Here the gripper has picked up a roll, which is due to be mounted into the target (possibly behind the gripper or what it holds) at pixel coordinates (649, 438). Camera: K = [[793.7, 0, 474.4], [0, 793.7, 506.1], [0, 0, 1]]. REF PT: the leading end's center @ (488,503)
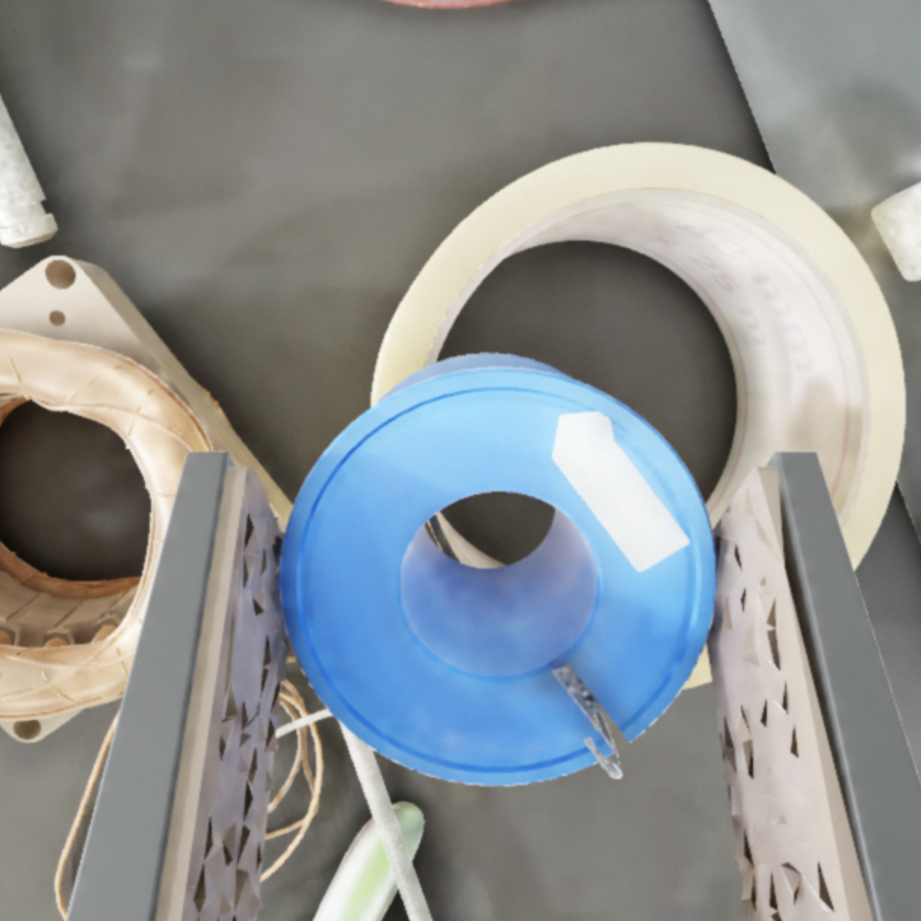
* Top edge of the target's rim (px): (660,198)
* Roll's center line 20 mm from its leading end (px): (492,534)
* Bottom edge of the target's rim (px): (640,652)
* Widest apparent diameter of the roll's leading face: 297 px
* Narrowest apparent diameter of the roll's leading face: 287 px
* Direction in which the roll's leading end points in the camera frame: [-0.01, -0.22, 0.97]
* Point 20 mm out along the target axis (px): (694,454)
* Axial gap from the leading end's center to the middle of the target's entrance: 5 mm
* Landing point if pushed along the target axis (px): (483,497)
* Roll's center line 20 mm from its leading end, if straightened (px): (507,531)

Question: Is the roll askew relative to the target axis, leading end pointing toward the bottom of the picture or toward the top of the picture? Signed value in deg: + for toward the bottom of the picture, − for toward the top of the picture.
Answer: -1

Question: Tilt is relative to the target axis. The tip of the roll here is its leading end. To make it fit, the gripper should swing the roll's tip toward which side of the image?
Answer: Left

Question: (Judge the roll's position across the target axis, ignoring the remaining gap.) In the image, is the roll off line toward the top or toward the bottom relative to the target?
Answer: Toward the bottom
